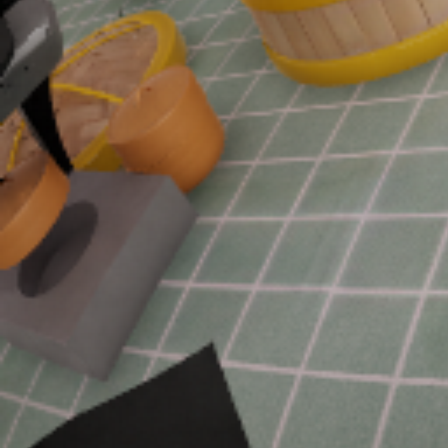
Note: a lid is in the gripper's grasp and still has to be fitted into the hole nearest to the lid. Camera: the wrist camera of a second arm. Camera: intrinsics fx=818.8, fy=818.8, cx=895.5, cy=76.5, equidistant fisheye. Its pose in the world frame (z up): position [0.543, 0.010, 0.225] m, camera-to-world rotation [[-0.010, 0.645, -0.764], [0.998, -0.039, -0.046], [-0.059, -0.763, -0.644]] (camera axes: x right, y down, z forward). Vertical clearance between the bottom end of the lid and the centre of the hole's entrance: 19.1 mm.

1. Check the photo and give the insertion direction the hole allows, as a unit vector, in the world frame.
[0.00, 0.00, -1.00]
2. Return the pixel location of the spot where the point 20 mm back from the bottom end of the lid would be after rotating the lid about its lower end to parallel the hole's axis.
[6, 192]
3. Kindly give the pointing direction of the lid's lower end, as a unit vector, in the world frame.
[0.00, 0.05, -1.00]
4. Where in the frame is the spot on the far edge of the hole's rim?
[41, 229]
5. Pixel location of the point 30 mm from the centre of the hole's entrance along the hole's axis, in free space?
[21, 204]
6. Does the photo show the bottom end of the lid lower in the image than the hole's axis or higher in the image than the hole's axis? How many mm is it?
Lower, 2 mm
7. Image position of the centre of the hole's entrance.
[56, 247]
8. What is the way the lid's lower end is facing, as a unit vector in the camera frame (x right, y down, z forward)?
[0.11, 0.76, 0.64]
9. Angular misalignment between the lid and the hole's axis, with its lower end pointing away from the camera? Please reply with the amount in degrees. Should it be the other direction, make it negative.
-3
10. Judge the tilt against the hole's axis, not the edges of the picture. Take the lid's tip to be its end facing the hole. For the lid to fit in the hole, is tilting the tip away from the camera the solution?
Yes
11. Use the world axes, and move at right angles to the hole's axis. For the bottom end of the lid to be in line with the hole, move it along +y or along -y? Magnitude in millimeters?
Can't tell exactly from this view: probably between 10 mm -y and 8 mm +y. A closer look or another angle would help.
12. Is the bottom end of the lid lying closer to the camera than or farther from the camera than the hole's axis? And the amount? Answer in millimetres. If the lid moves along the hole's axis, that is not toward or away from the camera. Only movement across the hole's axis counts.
Hard to tell from this view: probably between 11 mm closer and 7 mm farther. I'd look again from closer, or from another side.
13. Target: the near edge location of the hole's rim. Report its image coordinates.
[73, 267]
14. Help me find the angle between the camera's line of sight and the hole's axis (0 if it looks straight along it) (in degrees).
66°
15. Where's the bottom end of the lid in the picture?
[30, 221]
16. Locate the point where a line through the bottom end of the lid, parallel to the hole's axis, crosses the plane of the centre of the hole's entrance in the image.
[52, 248]
